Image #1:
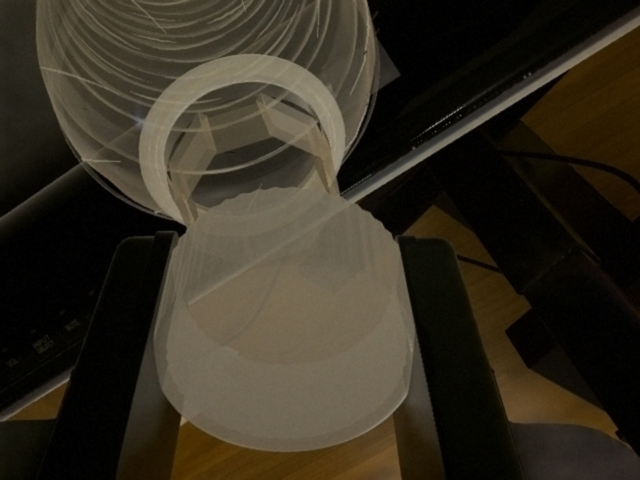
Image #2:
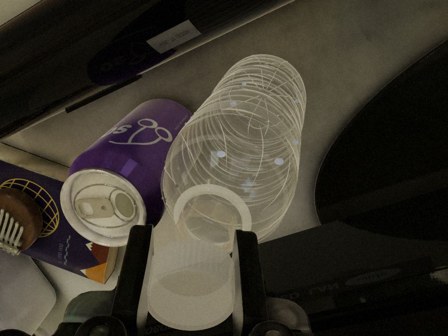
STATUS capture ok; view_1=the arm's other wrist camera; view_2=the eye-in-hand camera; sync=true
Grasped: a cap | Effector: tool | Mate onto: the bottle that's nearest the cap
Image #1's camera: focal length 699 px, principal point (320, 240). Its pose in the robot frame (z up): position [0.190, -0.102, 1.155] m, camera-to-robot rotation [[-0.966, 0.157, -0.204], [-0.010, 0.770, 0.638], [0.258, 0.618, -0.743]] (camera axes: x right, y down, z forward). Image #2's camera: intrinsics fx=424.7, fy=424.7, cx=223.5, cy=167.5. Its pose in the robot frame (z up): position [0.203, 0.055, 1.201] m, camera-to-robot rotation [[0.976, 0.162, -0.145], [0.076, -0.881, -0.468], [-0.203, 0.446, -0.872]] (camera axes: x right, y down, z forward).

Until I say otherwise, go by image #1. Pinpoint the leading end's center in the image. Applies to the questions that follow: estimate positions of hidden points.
(287, 289)

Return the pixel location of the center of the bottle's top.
(261, 202)

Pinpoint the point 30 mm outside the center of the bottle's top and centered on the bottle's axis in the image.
(314, 361)

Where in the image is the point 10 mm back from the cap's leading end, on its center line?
(287, 346)

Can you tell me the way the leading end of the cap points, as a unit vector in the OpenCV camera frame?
[-0.03, -0.57, 0.82]

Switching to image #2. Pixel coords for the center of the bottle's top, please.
(204, 239)

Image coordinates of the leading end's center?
(192, 270)

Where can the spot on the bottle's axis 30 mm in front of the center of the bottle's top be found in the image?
(181, 295)

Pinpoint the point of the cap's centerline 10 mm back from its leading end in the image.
(190, 294)

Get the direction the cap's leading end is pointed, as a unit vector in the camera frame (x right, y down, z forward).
[-0.02, -0.54, 0.84]

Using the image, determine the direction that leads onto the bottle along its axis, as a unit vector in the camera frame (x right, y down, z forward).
[0.20, -0.45, 0.87]

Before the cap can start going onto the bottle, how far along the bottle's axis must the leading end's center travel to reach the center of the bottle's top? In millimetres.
18.2 mm

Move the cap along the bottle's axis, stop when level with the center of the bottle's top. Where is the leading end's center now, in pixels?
(205, 239)

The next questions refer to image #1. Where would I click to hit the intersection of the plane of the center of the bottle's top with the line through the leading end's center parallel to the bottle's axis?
(259, 202)

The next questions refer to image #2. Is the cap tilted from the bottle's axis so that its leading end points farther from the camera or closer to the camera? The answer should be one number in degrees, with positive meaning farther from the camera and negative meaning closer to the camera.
-1

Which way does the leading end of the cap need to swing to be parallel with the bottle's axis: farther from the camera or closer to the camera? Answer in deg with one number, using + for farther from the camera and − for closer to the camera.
1

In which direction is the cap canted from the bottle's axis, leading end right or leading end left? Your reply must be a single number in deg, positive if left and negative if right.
14

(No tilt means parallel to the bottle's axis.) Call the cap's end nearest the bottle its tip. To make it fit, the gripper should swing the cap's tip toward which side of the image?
Right
